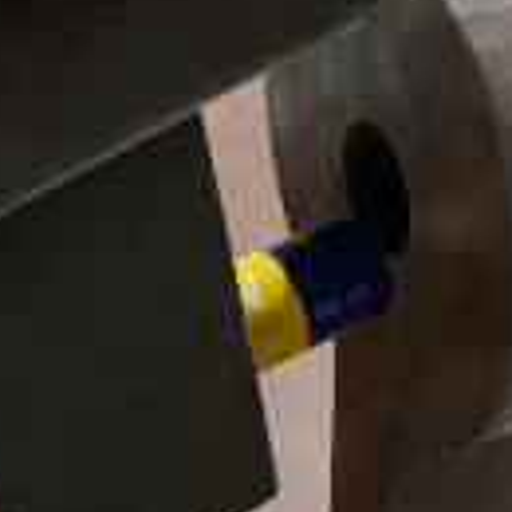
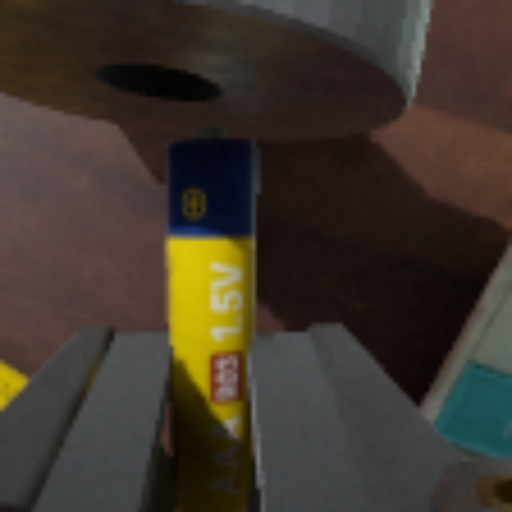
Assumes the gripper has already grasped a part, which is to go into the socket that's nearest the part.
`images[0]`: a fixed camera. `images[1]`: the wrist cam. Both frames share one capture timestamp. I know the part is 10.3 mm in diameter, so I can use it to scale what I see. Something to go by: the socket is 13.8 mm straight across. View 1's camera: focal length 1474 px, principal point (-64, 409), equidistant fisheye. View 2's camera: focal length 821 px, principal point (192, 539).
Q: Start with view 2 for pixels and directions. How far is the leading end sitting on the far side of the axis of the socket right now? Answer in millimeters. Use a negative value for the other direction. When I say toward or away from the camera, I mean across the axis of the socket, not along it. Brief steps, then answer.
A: View 2: leading end at (211, 127), socket at (159, 83)
View 1: leading end at (376, 256), socket at (375, 188)
Let g be the gap along the axis, d the offset away from view 2's camera, and s the offset to the right in view 2
s ≈ 6.1 mm
In view 2 it looks 3.5 mm out along the axis: 0.98 g + 0.22 d - 0.01 s = 3.5
In view 1 it looks 6.3 mm across the axis (down is positive): 0.77 d + 0.63 s = 6.3
Solving: g = 2.9 mm, d = 3.2 mm
=> +3.2

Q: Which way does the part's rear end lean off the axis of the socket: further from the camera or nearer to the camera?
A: Further

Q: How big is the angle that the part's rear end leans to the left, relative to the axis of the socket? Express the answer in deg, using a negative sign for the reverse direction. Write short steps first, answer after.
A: Leading end at (211, 127)
30 mm back along its center line: (211, 397)
If it were straight, that would be at (178, 400)
The difference has a component of 33.1 px to the right
At about 8.13 px/mm, that's 33.1 / 8.13 = 4.1 mm
Its rear end leans asin(4.1 / 30) = 8° that way, so its leading end points to the left
=> -8
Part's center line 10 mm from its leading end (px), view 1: (289, 298)
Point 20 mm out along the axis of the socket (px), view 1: (187, 234)
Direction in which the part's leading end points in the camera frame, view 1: [0.90, -0.42, 0.13]
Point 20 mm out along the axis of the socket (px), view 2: (138, 281)
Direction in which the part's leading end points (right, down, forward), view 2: [-0.01, -0.93, -0.38]
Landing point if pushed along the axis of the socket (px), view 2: (214, 99)
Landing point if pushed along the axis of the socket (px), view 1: (402, 250)
